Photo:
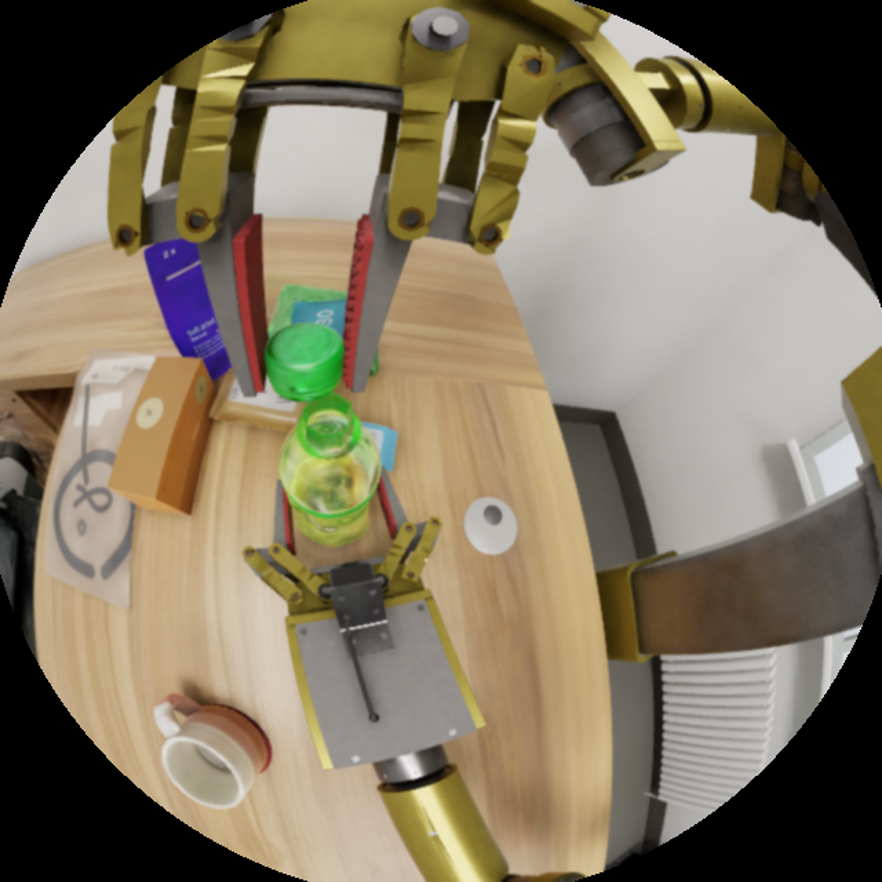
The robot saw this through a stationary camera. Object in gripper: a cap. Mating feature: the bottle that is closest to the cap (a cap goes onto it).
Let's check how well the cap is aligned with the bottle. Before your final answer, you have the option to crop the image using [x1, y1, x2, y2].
[220, 300, 390, 470]
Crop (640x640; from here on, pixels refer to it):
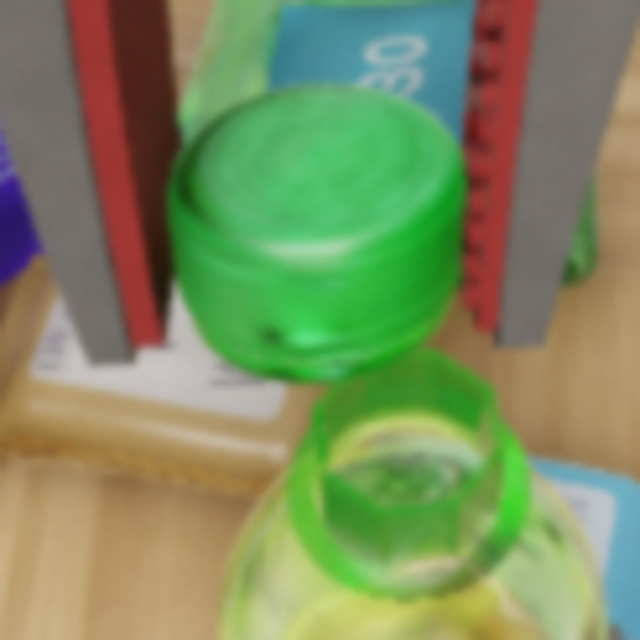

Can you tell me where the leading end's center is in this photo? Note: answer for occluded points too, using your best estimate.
[321, 288]

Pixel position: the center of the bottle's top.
[407, 430]

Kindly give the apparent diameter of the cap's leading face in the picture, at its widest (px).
264 px

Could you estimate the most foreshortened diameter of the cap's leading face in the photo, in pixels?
179 px

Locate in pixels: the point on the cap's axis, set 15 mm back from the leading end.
[316, 172]

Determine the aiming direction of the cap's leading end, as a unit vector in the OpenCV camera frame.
[-0.26, 0.60, 0.76]

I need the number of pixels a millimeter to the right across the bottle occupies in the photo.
8.2

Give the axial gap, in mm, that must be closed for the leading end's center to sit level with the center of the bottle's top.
24 mm

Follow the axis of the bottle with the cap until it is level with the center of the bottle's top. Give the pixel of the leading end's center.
[332, 411]

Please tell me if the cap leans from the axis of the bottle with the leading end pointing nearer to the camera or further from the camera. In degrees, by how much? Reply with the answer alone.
nearer, 10°

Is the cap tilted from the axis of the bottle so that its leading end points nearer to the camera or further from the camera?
nearer

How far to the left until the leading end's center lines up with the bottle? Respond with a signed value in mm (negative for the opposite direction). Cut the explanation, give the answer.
-9

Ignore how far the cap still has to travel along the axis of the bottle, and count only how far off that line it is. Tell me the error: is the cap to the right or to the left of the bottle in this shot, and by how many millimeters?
To the left, 9 millimeters

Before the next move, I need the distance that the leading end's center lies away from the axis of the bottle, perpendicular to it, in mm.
10 mm
